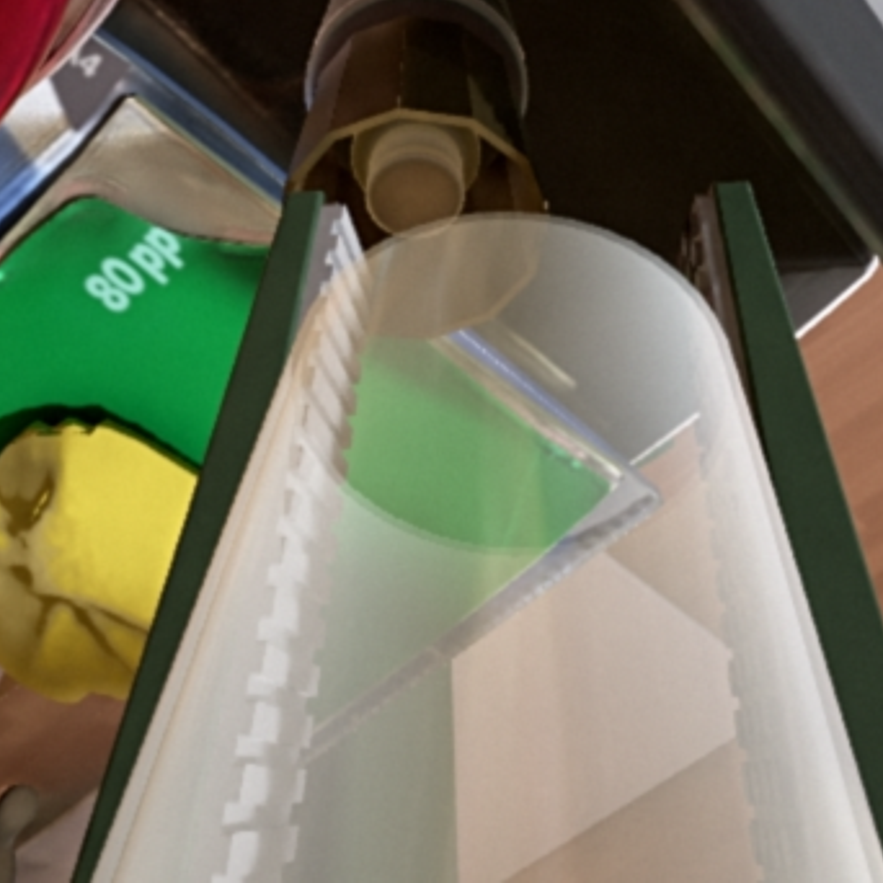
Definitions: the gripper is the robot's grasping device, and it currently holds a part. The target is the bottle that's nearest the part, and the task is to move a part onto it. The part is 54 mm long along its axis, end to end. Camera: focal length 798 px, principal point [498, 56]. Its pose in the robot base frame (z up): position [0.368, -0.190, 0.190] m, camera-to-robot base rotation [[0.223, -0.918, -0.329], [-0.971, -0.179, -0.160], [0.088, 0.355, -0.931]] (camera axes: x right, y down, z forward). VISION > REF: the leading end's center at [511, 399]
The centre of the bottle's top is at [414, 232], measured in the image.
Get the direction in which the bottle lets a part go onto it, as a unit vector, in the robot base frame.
[0.00, 0.00, -1.00]

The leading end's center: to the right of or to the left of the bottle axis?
Right

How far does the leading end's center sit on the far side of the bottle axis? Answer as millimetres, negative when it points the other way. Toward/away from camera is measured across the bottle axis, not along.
-3.2

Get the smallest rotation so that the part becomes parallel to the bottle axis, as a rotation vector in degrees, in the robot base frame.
[7, 3, 0]

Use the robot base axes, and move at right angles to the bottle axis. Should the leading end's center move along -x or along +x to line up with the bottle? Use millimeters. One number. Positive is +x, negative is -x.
-5.8

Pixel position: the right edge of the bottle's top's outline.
[548, 223]

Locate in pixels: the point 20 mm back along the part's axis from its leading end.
[504, 584]

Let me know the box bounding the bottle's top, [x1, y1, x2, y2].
[278, 110, 546, 340]

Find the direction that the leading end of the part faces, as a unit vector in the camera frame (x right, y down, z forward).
[0.04, -0.37, 0.93]

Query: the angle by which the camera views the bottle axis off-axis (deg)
33°

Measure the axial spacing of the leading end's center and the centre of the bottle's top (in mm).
38.0 mm

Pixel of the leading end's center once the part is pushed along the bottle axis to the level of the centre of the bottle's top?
[485, 209]
